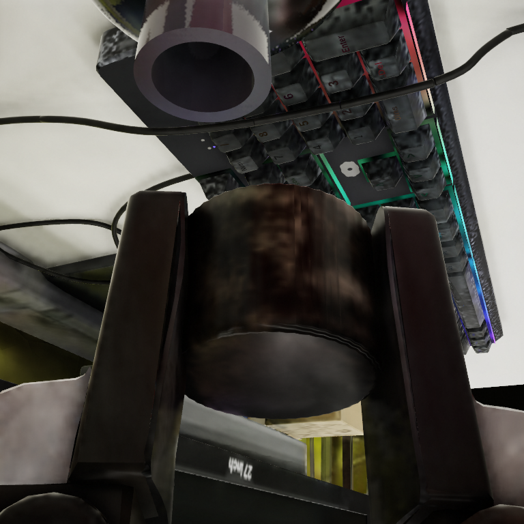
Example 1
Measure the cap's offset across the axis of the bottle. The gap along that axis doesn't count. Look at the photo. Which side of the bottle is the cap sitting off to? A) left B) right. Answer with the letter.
B
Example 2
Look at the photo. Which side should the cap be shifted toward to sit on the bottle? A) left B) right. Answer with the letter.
A
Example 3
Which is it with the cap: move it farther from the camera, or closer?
Move it farther from the camera, 1 mm.
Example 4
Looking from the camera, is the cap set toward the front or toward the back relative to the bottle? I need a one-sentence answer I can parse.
It is set toward the front.
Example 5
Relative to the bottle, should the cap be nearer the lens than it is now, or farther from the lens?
Farther
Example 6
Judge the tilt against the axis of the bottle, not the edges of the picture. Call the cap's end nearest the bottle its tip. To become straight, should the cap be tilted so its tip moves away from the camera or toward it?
It should be tilted so its tip moves toward the camera.
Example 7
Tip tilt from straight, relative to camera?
10° away from the camera.
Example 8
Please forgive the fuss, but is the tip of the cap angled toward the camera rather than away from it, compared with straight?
No
